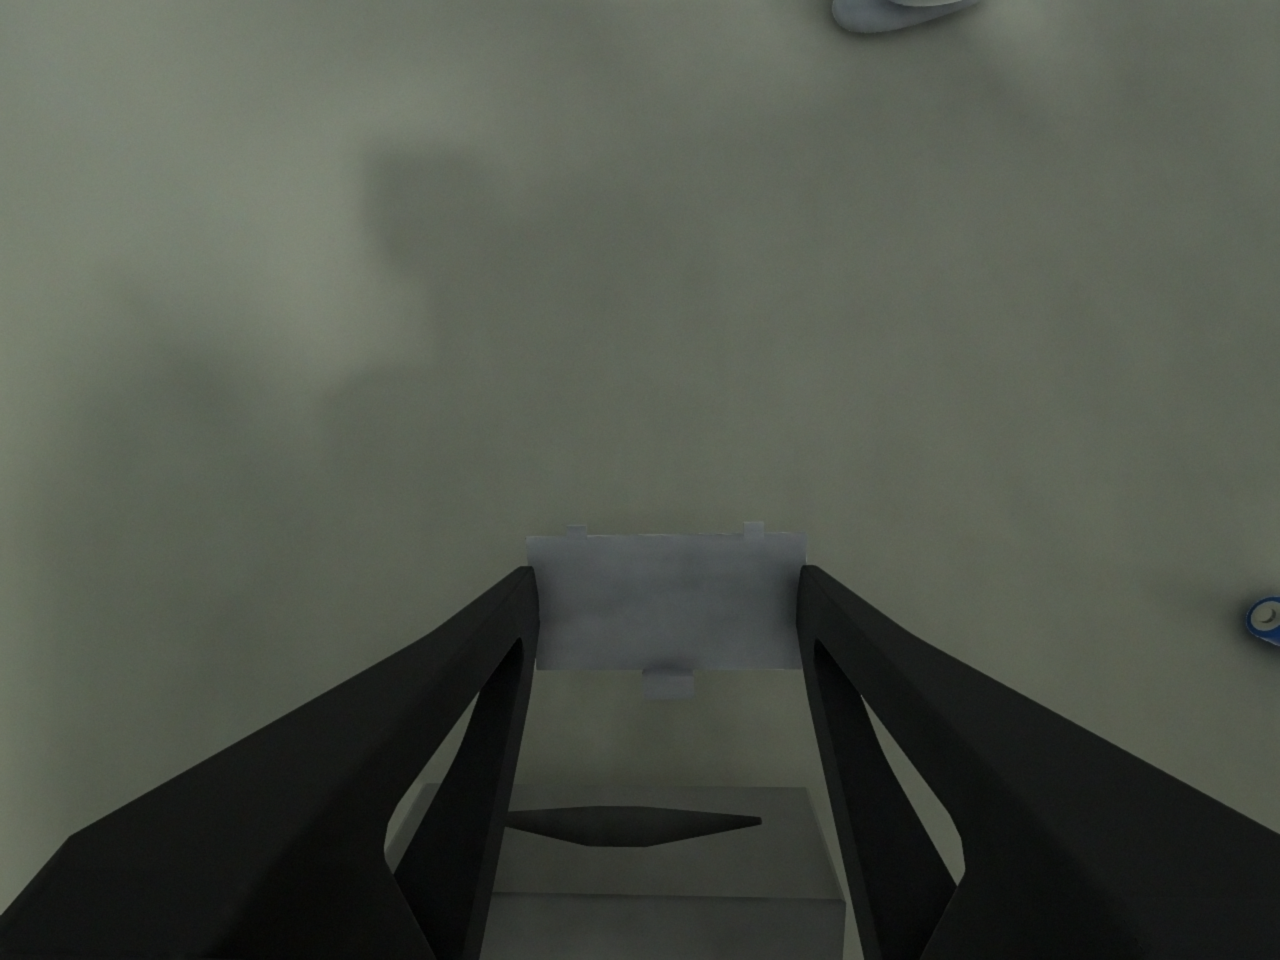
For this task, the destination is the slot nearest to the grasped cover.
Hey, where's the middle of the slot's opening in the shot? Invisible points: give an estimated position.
(618, 825)
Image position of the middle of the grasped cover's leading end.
(668, 693)
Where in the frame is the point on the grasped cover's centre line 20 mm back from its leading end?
(666, 609)
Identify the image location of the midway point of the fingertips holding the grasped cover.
(666, 588)
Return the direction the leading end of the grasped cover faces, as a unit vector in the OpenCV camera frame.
[0.03, 0.97, 0.22]
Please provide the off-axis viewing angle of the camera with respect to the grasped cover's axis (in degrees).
56.0
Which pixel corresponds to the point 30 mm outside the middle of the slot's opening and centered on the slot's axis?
(613, 705)
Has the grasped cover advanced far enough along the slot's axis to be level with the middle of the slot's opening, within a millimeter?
no
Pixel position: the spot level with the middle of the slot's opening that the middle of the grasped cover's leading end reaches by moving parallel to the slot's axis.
(670, 806)
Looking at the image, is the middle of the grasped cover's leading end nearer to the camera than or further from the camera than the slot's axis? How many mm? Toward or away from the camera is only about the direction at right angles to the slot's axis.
4.8 mm further
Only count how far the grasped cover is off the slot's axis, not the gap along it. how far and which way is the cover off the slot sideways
11.9 mm right
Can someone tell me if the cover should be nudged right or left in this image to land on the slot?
It should be nudged left.
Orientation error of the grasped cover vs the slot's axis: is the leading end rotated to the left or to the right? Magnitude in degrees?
0.3 deg right
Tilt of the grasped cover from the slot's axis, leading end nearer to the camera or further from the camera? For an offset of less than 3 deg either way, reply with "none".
none
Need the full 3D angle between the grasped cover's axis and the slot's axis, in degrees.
0.6
